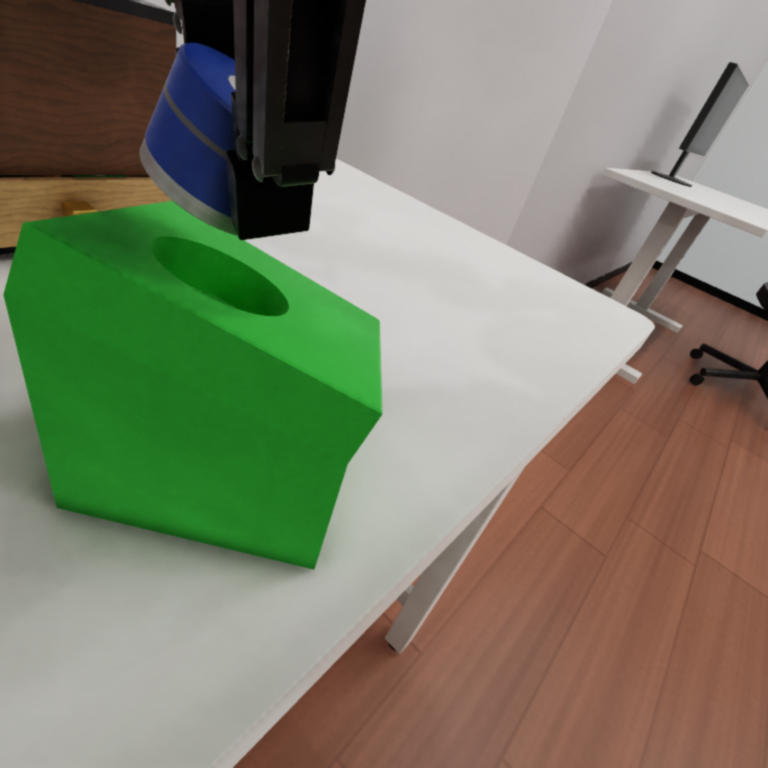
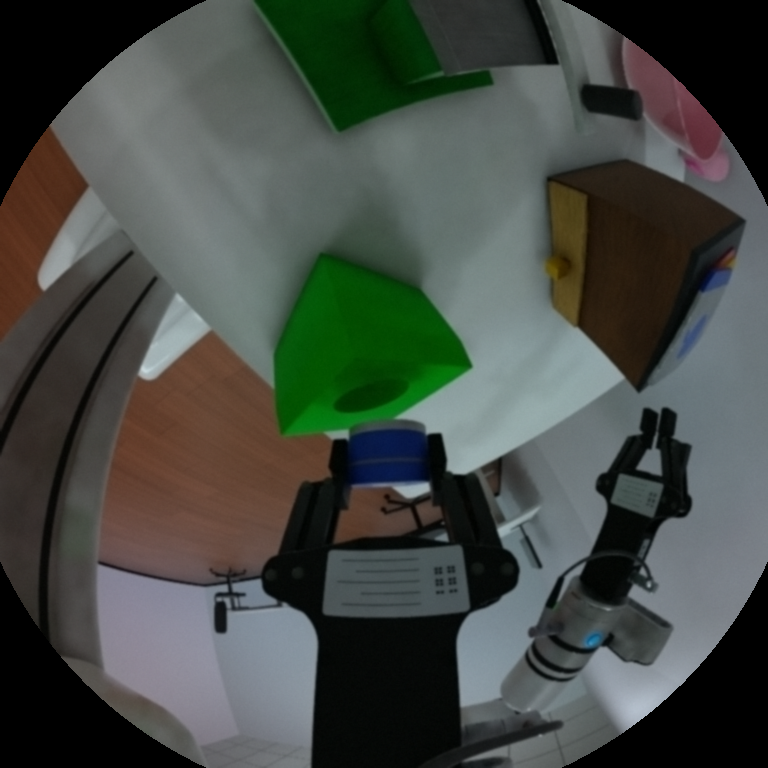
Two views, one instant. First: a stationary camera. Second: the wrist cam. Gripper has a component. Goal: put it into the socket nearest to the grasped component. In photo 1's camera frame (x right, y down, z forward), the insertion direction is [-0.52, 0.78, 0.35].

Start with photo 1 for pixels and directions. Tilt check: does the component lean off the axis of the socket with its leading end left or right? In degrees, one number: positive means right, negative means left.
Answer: -4

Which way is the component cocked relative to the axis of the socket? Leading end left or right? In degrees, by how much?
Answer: 4° left

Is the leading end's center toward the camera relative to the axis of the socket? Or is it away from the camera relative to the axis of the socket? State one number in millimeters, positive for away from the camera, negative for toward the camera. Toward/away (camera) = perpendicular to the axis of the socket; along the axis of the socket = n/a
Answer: -4

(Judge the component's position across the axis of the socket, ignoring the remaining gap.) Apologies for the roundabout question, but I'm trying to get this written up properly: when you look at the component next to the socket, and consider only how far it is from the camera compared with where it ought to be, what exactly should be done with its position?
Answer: Move it farther from the camera

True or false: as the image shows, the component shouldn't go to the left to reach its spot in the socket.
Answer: True

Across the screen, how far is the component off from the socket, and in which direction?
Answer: 12 mm to the left

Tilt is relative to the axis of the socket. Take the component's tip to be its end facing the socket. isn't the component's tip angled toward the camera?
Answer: no
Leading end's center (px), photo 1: (212, 189)
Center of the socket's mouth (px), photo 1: (224, 275)
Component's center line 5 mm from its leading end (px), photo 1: (220, 174)
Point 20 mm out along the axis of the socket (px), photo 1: (252, 217)
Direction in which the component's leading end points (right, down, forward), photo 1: [-0.62, 0.59, 0.51]
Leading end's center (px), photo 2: (387, 429)
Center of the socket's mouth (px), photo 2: (371, 397)
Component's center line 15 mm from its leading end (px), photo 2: (388, 459)
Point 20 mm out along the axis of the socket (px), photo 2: (382, 431)
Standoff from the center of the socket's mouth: 22 mm
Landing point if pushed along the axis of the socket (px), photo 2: (374, 388)
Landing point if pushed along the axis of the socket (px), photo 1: (182, 260)
